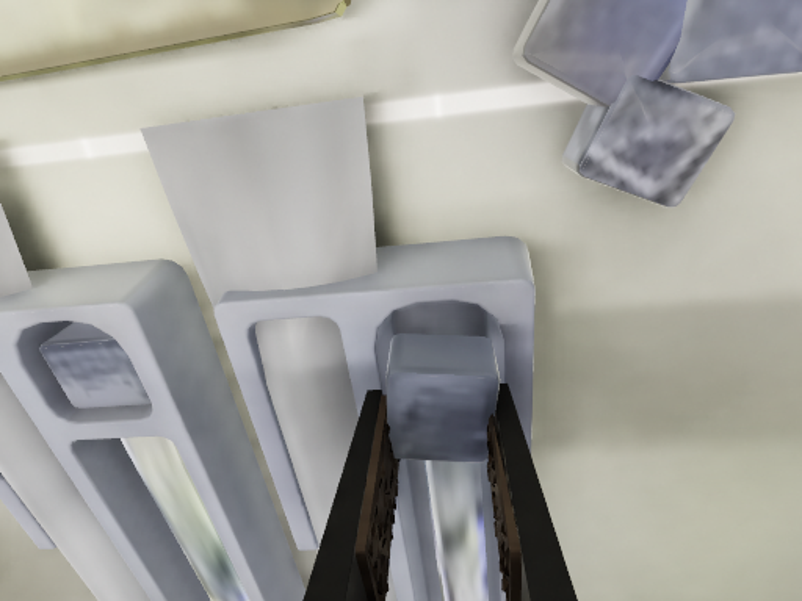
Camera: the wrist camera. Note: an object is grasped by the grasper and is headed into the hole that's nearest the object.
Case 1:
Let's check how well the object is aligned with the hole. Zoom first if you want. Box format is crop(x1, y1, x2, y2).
crop(330, 270, 570, 510)
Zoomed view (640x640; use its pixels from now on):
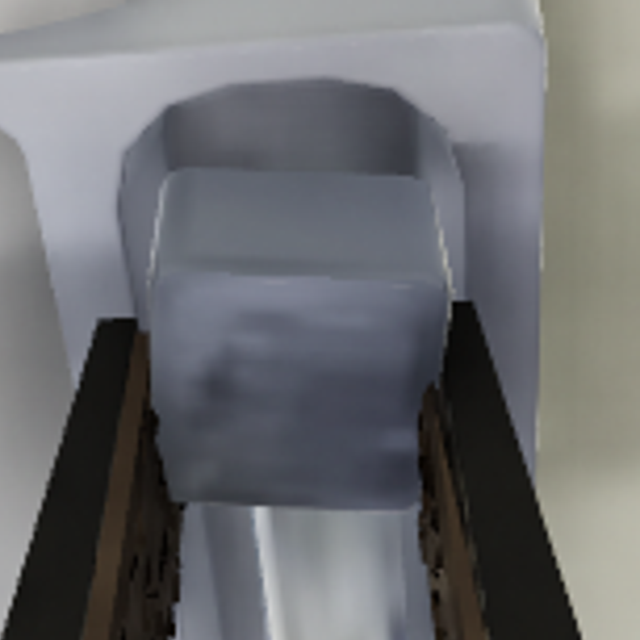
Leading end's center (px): (290, 283)
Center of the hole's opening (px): (294, 257)
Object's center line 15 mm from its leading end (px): (292, 385)
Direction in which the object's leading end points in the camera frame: [0.06, -0.51, 0.86]
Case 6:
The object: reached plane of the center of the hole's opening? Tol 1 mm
No
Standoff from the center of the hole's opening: 4.5 mm
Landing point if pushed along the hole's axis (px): (290, 258)
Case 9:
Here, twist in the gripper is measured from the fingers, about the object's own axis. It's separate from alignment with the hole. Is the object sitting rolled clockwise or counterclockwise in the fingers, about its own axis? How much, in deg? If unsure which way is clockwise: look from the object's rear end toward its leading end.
Clockwise, 7 deg
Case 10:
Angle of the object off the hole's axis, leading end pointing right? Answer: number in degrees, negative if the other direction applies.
0
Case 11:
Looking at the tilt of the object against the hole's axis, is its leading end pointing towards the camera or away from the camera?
Towards
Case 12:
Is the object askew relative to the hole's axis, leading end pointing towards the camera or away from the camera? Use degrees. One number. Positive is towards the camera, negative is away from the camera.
4
